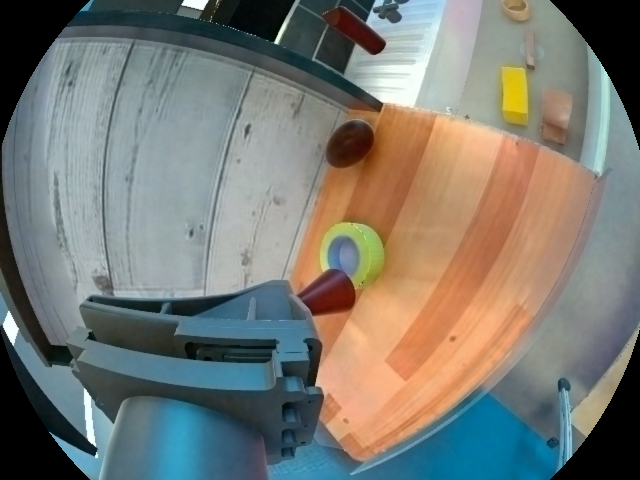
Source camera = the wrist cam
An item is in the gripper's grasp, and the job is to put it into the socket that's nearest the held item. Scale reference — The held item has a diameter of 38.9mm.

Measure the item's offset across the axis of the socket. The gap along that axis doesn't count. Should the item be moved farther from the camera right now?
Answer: Yes
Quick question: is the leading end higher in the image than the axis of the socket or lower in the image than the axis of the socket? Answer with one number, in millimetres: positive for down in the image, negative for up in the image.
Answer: +28.9
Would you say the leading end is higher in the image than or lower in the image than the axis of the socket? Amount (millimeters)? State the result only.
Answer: lower, 28.9 mm
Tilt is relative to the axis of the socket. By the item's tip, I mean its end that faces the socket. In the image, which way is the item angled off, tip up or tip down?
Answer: Tip up
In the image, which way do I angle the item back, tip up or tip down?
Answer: Tip down
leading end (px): (337, 291)
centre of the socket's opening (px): (342, 257)
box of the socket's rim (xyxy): [327, 235, 358, 278]
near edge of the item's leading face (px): (355, 289)
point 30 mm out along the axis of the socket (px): (317, 258)
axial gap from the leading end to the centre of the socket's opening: 22.4 mm
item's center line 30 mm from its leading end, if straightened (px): (308, 296)
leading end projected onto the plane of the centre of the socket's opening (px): (354, 287)
